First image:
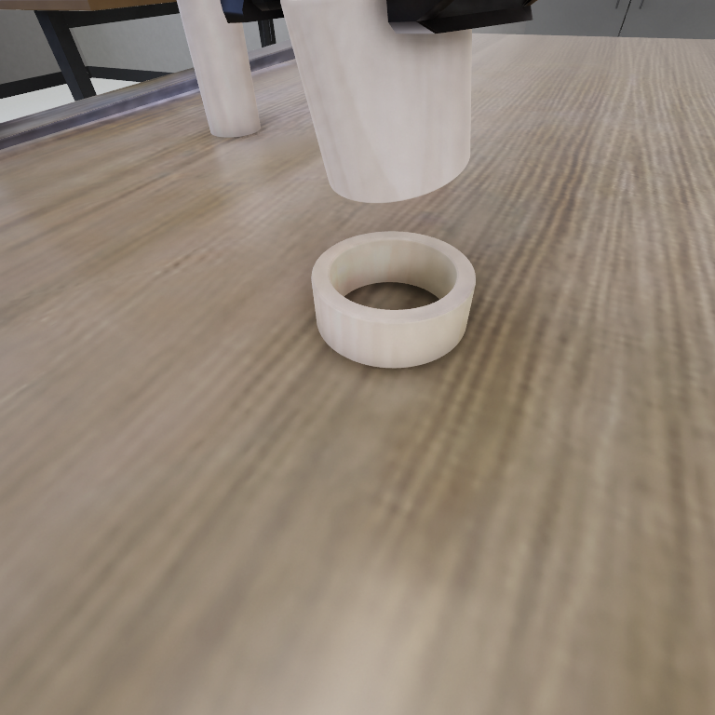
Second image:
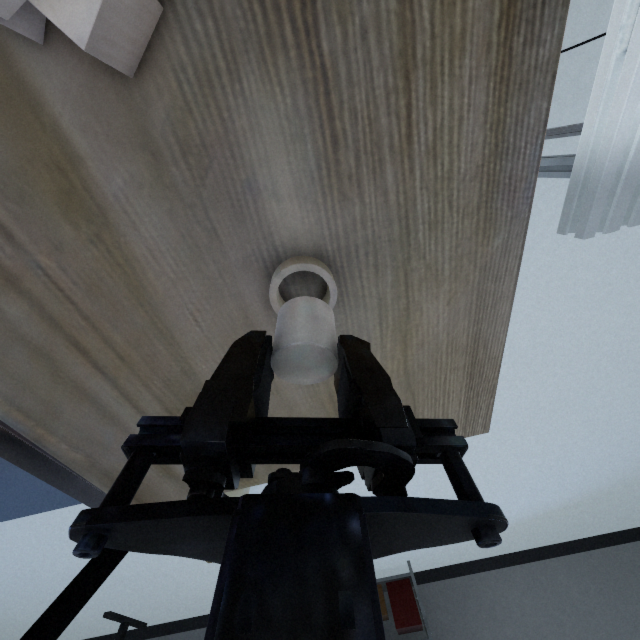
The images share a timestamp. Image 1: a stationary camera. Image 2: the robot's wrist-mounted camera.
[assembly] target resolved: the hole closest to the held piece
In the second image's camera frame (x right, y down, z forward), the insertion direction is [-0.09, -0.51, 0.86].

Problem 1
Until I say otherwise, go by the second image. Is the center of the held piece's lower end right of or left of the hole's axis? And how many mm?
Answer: 0 mm
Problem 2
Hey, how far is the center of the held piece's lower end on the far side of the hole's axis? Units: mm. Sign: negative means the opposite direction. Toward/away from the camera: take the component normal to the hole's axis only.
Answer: 1
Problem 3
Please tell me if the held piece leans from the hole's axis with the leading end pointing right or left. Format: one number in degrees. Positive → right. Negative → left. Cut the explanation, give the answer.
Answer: 4
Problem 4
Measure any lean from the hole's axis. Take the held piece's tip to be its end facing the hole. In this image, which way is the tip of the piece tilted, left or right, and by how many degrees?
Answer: Right, 4 degrees
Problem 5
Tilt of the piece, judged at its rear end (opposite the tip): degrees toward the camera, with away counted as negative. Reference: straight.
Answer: -11°
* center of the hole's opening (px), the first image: (392, 269)
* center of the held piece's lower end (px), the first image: (397, 164)
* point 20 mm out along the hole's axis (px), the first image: (395, 189)
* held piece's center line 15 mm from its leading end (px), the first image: (386, 80)
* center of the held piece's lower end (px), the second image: (306, 318)
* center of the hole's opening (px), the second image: (303, 296)
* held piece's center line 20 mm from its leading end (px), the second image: (305, 348)
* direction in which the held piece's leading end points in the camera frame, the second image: [-0.02, -0.67, 0.74]
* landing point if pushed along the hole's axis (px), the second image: (304, 297)
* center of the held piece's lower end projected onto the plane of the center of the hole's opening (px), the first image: (392, 270)
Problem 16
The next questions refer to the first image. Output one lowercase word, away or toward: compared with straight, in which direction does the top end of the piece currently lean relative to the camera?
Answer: toward
